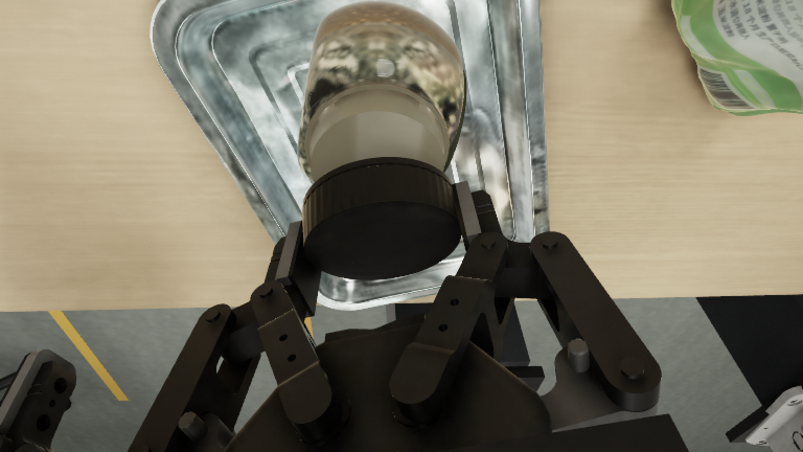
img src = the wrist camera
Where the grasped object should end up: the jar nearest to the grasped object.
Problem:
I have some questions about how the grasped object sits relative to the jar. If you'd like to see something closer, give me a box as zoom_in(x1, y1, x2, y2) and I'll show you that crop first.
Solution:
zoom_in(200, 50, 460, 310)
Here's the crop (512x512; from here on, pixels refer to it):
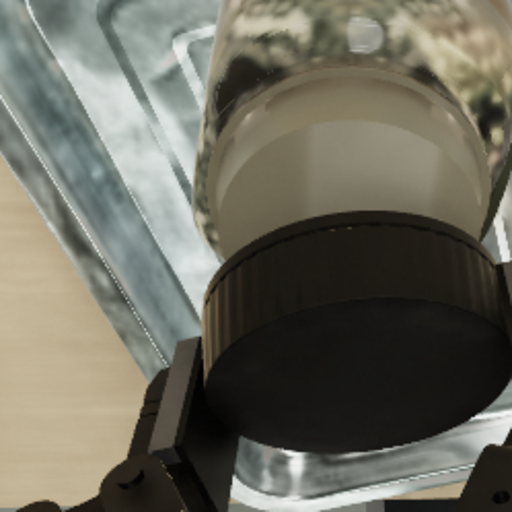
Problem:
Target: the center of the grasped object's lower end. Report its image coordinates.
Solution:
[354, 306]
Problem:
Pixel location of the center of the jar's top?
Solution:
[350, 236]
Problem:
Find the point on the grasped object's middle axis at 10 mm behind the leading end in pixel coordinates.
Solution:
[358, 346]
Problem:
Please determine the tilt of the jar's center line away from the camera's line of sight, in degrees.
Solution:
37.9 degrees
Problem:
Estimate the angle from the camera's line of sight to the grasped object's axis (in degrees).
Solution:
56.2 degrees
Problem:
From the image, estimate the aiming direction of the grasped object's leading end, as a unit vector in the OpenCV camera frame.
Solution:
[-0.13, -0.85, 0.52]
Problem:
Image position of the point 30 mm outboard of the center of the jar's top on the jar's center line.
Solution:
[354, 336]
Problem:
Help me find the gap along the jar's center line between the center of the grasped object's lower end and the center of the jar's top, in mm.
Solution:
8.2 mm
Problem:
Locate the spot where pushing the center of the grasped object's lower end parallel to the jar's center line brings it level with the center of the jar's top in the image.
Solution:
[353, 281]
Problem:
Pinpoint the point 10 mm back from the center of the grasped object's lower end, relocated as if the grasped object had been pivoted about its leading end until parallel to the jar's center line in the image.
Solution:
[355, 339]
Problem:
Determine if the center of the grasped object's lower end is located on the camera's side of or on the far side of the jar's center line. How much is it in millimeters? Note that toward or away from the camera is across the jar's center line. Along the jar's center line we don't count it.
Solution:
Far side, 12.4 mm
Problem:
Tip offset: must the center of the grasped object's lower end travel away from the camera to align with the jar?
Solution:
No
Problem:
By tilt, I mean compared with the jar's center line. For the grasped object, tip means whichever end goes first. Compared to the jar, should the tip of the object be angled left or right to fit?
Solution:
Right.
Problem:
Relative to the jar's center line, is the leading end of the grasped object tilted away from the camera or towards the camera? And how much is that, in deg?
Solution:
Towards, 14.0 degrees
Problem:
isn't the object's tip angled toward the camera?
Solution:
yes
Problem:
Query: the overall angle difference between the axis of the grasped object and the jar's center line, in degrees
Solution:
14.5 degrees
